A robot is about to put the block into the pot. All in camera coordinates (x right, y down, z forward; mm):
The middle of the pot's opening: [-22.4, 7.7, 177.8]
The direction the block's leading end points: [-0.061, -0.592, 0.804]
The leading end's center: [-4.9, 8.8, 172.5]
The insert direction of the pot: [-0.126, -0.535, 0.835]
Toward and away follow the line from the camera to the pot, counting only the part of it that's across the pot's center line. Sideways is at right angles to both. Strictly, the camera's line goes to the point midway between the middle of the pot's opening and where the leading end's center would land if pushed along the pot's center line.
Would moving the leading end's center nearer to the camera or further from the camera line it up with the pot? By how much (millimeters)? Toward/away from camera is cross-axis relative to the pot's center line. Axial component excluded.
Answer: 1 mm further

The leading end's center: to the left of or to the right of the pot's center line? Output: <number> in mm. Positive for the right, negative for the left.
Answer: 17

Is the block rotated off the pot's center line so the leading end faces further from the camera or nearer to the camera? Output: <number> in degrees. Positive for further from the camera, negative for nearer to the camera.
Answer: -3.5

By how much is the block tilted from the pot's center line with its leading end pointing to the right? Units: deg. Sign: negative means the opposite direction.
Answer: 3.9
